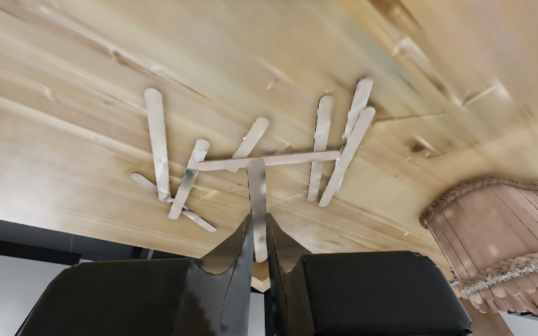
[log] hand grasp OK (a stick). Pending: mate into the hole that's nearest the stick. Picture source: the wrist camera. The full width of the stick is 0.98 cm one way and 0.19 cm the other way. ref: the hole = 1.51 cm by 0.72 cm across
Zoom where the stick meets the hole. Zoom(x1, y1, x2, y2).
zoom(220, 200, 320, 300)
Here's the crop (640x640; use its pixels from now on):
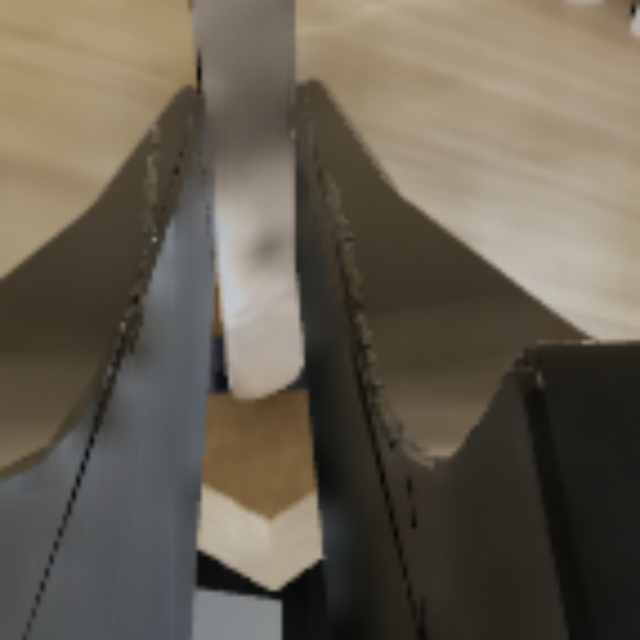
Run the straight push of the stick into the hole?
No. Swing the stick's back end 3° closer to the camera, pivoting on its leading end. Turn it 19° clockwise, as seen from its back end. Move the stick 7 mm farther from the camera. Then push it straight in.
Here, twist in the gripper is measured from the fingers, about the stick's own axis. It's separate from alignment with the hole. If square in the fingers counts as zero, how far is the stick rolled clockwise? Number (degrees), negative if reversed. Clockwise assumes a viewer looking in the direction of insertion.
-19
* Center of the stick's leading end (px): x=266, y=389
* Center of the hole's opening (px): x=265, y=362
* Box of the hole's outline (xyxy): [211, 335, 320, 390]
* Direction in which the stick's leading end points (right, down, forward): [0.00, 0.73, 0.69]
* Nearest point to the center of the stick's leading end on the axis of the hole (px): x=264, y=337
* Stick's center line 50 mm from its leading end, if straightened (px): x=256, y=206
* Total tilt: 3°
